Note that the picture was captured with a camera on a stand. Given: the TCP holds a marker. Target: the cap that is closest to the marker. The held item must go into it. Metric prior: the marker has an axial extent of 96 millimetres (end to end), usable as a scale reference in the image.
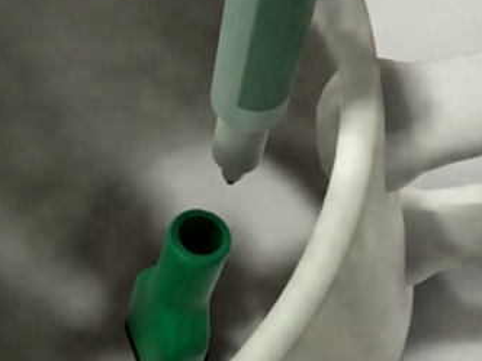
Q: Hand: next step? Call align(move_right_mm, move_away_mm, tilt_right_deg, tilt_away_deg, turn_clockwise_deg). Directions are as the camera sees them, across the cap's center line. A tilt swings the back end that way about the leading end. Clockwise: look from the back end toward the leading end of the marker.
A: align(-1.4, -1.0, 4, 4, 0)
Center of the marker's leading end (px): (230, 182)
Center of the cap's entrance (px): (200, 235)
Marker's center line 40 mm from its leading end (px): (270, 7)
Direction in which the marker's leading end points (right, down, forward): [-0.21, 0.38, 0.90]
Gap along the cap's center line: 15.3 mm
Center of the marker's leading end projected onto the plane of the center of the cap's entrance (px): (210, 233)
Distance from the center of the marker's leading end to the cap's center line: 1.7 mm
